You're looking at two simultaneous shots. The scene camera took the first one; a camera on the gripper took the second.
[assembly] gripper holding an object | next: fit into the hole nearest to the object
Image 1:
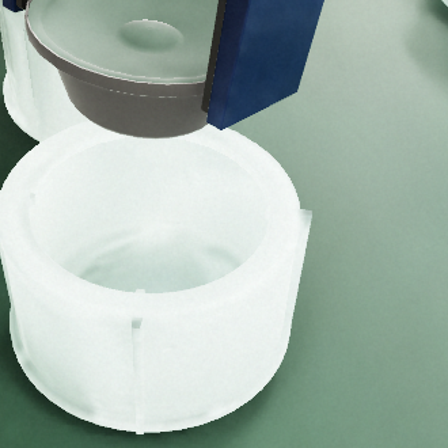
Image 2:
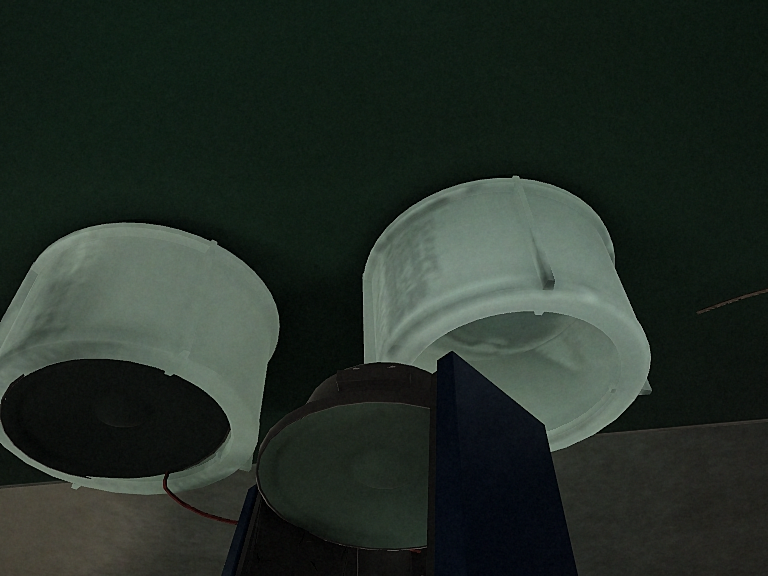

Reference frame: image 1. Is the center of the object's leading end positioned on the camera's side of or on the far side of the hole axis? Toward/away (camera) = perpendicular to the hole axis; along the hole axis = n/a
far side
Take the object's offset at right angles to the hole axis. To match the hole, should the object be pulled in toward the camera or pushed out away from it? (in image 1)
Pulled in
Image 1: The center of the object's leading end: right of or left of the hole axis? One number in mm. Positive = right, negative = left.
-0.7
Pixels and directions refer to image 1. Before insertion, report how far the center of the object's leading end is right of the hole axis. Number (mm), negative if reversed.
-0.7
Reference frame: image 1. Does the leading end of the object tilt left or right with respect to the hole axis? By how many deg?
left, 4°
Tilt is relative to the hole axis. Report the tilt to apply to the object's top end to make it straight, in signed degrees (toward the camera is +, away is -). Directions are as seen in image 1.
+4°
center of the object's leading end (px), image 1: (146, 101)
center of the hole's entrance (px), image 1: (150, 201)
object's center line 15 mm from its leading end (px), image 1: (149, 39)
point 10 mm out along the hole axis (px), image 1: (150, 164)
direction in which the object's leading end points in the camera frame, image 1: [-0.13, 0.68, 0.72]
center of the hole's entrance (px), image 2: (511, 389)
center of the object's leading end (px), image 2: (386, 409)
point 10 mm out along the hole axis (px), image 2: (519, 426)
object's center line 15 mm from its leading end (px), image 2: (384, 466)
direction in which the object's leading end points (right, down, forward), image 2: [0.03, -0.63, 0.77]
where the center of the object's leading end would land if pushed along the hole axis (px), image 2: (385, 394)
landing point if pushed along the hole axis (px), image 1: (146, 116)
